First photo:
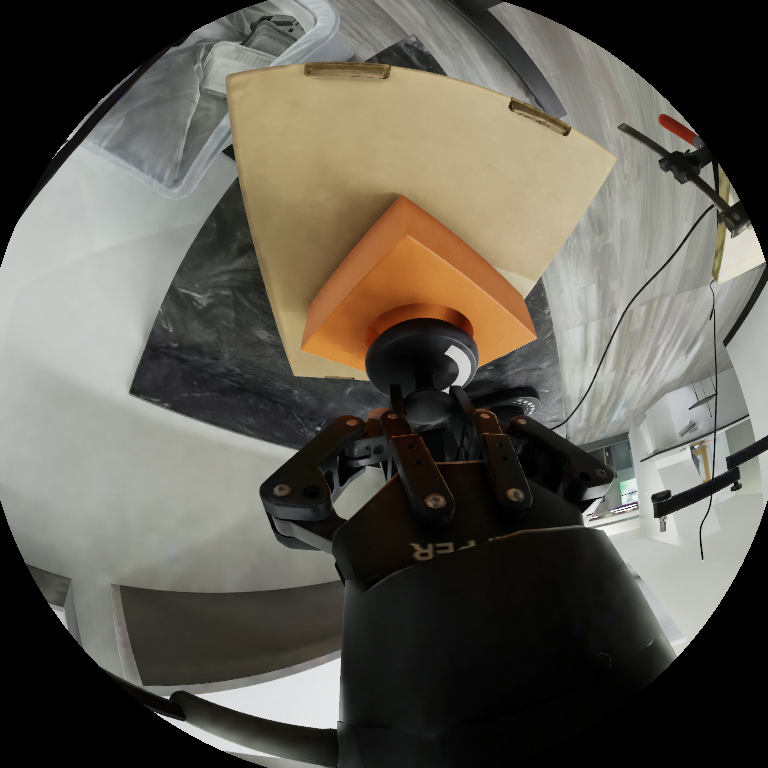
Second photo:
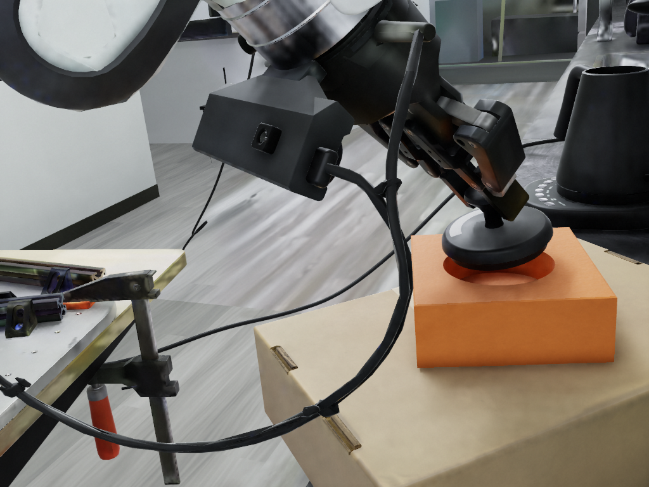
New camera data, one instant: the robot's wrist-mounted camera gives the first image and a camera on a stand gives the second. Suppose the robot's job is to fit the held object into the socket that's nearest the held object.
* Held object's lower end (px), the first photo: [421, 355]
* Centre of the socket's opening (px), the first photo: [419, 340]
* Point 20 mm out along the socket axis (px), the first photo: [421, 364]
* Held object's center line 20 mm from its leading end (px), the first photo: [424, 378]
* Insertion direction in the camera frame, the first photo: [0.00, -0.90, 0.44]
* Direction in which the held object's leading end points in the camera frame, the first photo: [0.00, -0.81, 0.59]
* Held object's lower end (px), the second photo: [497, 246]
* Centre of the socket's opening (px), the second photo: [497, 263]
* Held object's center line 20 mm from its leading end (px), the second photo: [493, 220]
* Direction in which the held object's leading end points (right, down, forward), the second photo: [0.24, 0.88, 0.41]
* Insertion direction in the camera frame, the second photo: [0.09, 0.93, 0.34]
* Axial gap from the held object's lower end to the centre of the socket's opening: 12.4 mm
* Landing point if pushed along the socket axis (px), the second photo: [497, 262]
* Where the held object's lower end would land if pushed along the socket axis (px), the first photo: [420, 340]
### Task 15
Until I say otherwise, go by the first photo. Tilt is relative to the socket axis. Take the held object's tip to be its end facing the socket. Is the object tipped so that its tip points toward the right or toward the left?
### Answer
Its tip points toward the left.
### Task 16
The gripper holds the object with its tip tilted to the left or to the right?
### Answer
The tip is tilted to the left.
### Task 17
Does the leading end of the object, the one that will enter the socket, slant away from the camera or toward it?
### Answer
away
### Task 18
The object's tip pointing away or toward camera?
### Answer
away
